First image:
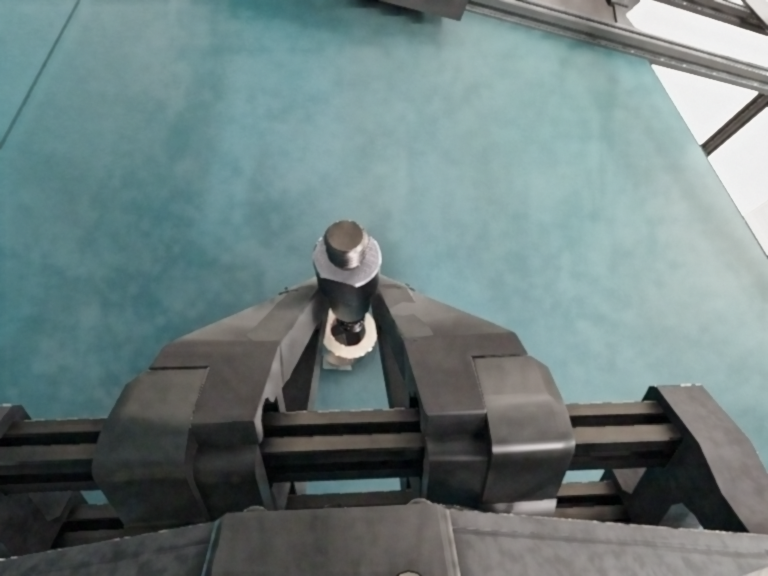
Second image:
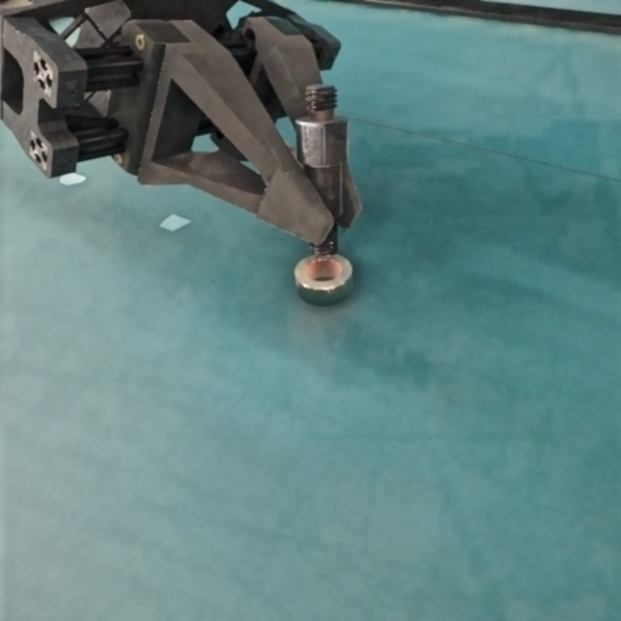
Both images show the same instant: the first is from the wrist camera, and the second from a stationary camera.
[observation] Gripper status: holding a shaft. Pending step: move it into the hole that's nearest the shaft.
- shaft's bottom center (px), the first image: (351, 320)
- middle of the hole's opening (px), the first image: (348, 329)
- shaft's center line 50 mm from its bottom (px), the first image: (347, 264)
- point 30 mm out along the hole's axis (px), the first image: (364, 295)
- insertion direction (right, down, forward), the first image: [-0.26, 0.50, 0.83]
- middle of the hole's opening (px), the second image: (323, 270)
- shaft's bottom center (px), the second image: (323, 254)
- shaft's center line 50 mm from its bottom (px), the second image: (321, 132)
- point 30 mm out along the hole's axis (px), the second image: (319, 211)
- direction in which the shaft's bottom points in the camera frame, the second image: [0.02, 0.87, 0.48]
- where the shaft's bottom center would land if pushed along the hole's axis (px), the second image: (324, 269)
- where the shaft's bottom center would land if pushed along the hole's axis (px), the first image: (347, 329)
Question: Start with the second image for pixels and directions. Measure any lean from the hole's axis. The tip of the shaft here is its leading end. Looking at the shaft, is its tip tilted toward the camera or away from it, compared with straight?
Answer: toward
